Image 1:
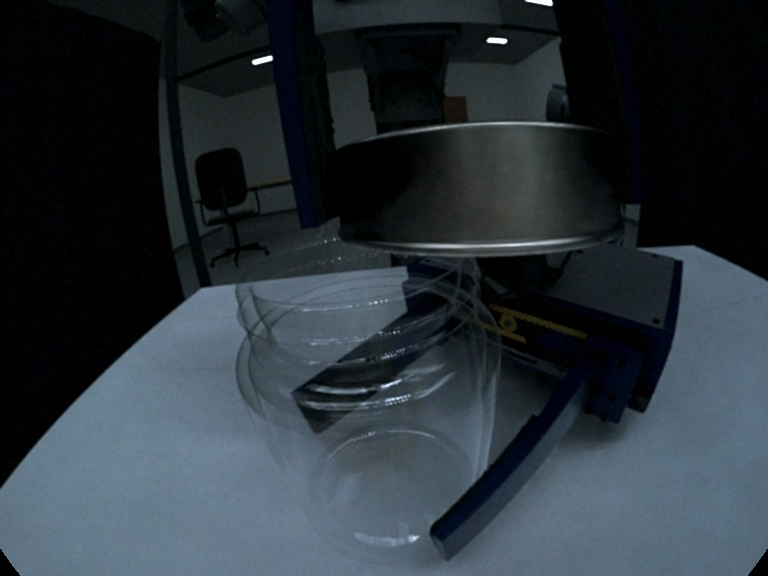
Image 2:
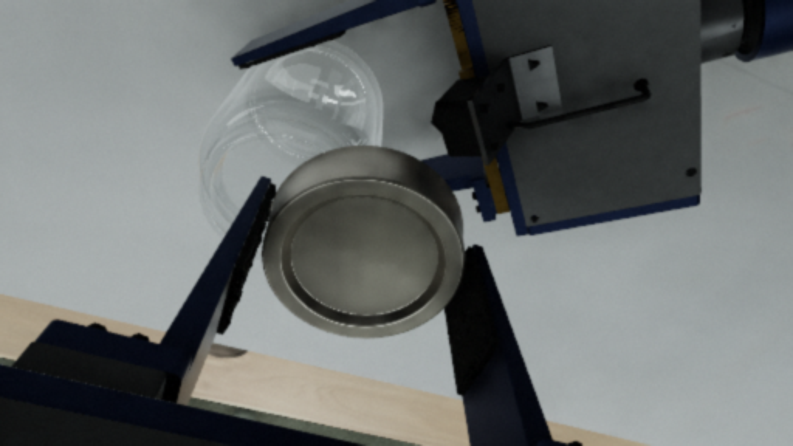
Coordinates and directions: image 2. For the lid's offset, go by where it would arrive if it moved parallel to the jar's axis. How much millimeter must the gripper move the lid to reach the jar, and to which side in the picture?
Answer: 33.9 mm to the left

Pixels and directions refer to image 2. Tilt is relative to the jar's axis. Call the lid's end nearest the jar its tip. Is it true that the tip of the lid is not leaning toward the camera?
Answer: Yes

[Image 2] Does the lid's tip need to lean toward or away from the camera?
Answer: It needs to lean toward the camera.

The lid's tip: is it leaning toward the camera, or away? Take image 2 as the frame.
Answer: away

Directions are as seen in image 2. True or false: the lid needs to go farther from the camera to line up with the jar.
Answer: False

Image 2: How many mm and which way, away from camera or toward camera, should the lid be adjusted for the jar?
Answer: 1.4 mm toward the camera.

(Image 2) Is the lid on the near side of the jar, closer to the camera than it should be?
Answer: No
